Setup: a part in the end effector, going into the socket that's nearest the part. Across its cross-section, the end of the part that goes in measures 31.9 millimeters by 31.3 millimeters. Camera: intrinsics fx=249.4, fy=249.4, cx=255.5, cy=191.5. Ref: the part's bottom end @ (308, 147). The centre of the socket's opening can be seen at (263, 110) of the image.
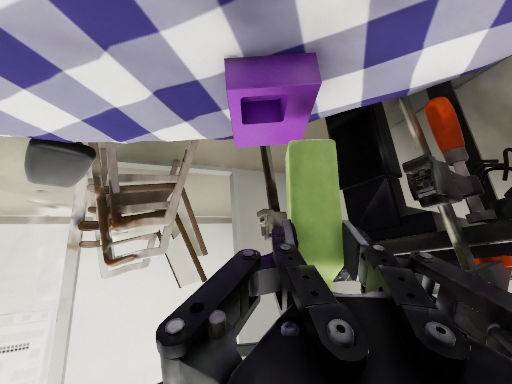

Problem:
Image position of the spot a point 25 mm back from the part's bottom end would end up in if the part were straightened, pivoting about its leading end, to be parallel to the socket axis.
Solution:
(313, 179)

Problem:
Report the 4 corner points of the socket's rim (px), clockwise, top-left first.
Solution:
(239, 97), (288, 93), (283, 121), (242, 124)

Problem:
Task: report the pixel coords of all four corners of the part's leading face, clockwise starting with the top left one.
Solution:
(289, 138), (335, 137), (324, 154), (285, 155)

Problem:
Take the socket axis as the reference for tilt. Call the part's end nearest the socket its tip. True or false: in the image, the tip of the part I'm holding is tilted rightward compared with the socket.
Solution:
True

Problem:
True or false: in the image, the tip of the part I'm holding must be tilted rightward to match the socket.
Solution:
False

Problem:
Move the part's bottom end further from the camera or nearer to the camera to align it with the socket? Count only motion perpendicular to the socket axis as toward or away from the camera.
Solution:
Nearer

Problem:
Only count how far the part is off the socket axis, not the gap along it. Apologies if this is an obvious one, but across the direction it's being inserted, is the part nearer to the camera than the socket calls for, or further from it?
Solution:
further

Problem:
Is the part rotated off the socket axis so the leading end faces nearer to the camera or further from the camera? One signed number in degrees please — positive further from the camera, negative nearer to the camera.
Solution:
-4.5

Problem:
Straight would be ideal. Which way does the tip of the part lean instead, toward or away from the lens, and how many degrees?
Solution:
Toward the lens, 4.5°

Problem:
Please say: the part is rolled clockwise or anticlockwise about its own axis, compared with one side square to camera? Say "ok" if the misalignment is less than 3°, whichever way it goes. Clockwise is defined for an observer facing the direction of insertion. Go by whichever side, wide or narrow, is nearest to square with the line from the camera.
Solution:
Clockwise

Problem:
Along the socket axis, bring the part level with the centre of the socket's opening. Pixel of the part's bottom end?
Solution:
(301, 107)

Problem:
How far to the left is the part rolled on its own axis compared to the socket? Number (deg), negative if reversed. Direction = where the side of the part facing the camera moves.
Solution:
3.0

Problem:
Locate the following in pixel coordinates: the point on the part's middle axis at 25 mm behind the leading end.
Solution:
(310, 180)

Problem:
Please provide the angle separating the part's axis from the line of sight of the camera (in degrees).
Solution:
67.7
